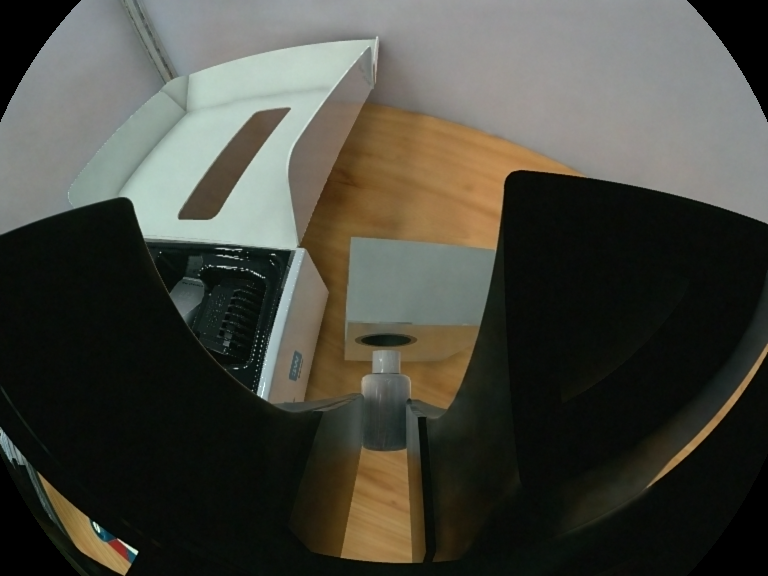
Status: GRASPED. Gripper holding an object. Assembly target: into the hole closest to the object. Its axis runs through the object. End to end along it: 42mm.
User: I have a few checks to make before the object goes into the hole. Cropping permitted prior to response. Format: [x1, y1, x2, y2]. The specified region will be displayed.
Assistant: [320, 310, 500, 490]
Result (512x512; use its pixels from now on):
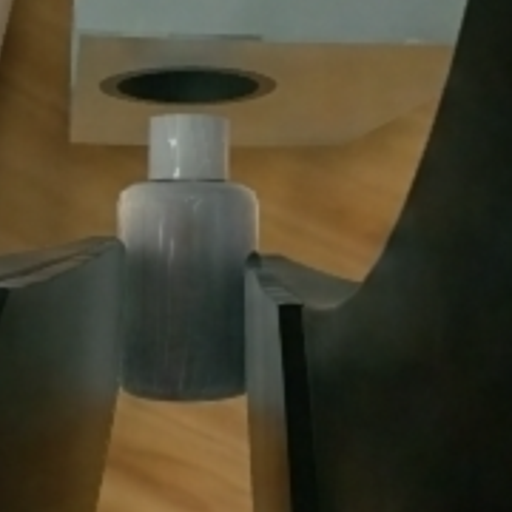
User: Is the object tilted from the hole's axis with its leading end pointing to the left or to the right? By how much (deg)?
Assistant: Right, 1°
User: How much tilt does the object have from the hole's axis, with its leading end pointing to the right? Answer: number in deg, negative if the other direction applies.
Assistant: 1
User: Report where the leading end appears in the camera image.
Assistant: (188, 118)
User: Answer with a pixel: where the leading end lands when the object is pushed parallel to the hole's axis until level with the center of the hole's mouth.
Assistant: (188, 82)
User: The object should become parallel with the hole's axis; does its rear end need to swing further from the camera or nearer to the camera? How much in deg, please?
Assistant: Nearer, 4°
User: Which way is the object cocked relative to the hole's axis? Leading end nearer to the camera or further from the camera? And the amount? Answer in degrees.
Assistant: Nearer, 4°
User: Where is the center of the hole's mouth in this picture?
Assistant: (188, 88)
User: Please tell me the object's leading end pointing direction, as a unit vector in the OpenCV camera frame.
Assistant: [0.01, -0.94, 0.34]
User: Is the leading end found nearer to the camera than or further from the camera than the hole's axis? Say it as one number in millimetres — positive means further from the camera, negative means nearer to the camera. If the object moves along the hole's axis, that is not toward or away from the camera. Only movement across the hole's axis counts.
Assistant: -4.0
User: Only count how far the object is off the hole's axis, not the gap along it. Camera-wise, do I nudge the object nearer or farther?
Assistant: farther
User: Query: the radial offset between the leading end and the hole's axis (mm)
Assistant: 4.0 mm
